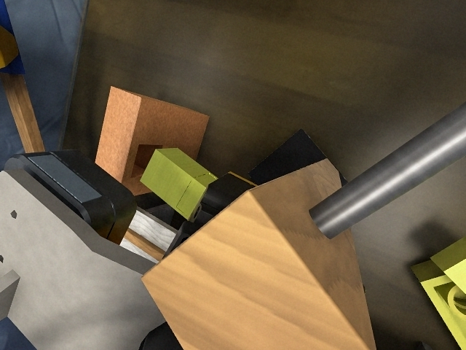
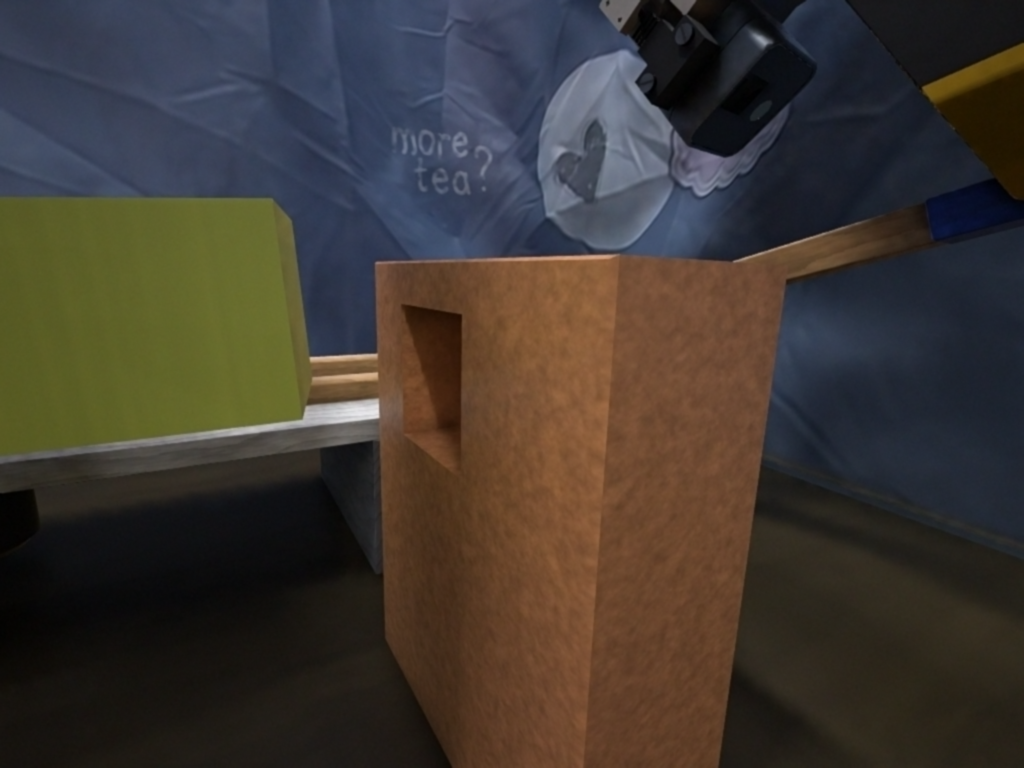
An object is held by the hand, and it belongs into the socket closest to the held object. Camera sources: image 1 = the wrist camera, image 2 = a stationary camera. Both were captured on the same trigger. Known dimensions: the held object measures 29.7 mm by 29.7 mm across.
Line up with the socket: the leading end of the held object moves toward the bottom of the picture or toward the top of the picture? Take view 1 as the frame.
Down
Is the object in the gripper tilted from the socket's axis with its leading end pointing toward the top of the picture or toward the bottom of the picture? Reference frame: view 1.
Up
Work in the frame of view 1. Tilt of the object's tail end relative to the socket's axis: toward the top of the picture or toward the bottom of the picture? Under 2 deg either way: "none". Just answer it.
Down
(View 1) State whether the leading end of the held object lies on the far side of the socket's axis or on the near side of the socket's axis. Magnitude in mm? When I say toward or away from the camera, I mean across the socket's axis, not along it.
Near side, 18.5 mm
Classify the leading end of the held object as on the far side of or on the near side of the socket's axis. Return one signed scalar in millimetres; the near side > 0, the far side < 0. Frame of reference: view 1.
18.5
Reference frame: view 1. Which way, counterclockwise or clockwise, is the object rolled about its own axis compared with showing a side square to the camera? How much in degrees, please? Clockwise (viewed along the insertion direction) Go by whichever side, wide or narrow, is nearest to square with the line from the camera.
Counterclockwise, 27 deg
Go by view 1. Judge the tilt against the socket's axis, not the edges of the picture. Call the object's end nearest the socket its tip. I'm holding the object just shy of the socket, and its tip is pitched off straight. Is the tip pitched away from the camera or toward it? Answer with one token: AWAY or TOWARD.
TOWARD
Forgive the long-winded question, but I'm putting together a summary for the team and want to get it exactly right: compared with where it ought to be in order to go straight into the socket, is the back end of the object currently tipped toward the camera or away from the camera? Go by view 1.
Away
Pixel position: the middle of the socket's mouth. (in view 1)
[147, 160]
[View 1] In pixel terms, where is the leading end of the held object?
[159, 163]
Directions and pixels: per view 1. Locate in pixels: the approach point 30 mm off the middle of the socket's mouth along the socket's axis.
[172, 173]
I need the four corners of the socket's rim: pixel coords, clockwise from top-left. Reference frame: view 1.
[138, 144], [162, 145], [154, 174], [130, 177]
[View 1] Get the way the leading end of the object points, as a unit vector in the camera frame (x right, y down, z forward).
[-0.79, -0.58, 0.21]
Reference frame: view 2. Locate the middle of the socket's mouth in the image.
[428, 383]
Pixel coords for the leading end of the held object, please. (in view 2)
[296, 307]
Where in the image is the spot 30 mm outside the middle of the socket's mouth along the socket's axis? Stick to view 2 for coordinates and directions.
[271, 397]
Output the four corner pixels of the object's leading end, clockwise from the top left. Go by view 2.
[271, 198], [291, 220], [312, 379], [302, 419]
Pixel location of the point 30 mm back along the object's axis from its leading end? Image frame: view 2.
[72, 320]
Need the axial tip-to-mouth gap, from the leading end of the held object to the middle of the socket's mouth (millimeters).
26.3 mm
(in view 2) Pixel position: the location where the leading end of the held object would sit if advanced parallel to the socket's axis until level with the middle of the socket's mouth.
[445, 306]
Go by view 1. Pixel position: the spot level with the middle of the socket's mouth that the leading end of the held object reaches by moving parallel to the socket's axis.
[136, 152]
